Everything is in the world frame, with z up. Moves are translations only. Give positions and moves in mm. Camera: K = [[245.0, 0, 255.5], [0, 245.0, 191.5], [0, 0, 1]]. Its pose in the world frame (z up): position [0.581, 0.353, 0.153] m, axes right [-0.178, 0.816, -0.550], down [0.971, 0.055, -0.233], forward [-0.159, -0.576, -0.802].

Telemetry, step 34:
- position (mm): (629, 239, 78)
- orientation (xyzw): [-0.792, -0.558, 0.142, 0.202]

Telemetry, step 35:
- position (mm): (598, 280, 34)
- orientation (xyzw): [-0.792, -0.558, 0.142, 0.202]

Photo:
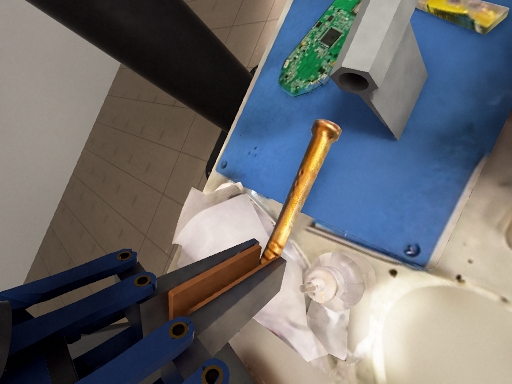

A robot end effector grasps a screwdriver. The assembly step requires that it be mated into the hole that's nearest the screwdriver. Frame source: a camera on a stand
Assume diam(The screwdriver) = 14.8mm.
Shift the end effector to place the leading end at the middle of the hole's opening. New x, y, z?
(576, 289, 33)
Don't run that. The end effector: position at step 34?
(629, 239, 78)
